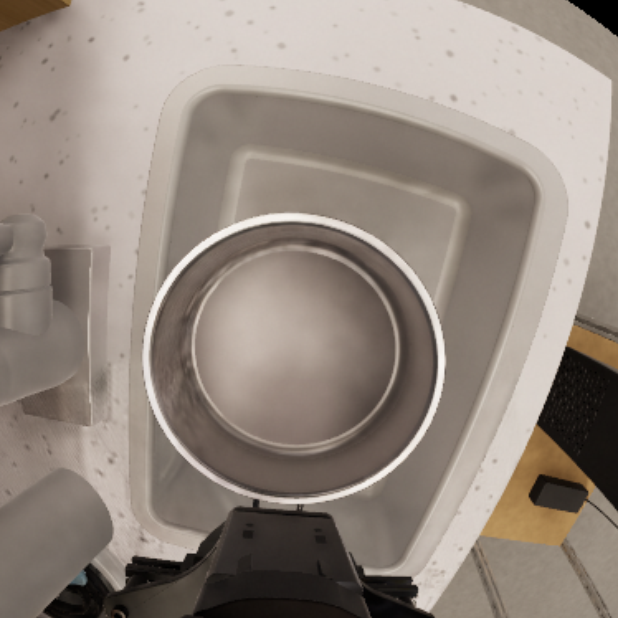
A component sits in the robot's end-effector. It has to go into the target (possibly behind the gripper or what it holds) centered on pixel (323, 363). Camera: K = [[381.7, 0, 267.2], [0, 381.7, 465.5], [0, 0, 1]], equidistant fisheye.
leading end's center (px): (294, 352)
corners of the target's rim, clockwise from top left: (191, 87), (547, 177), (396, 576), (148, 523)
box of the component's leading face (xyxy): [186, 241, 403, 451]
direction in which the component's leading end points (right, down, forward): [0.09, -0.49, 0.87]
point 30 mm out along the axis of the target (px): (323, 384)
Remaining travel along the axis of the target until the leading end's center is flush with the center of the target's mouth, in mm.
Unclear at this size: roughly 10 to 29 mm. A closer look would settle it.
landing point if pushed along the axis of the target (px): (297, 339)
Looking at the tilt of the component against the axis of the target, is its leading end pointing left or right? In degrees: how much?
left, 2°
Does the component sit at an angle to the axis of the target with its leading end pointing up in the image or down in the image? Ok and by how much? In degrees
down, 2°
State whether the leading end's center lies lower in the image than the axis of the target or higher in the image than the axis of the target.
higher
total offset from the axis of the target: 15.4 mm
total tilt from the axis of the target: 2°
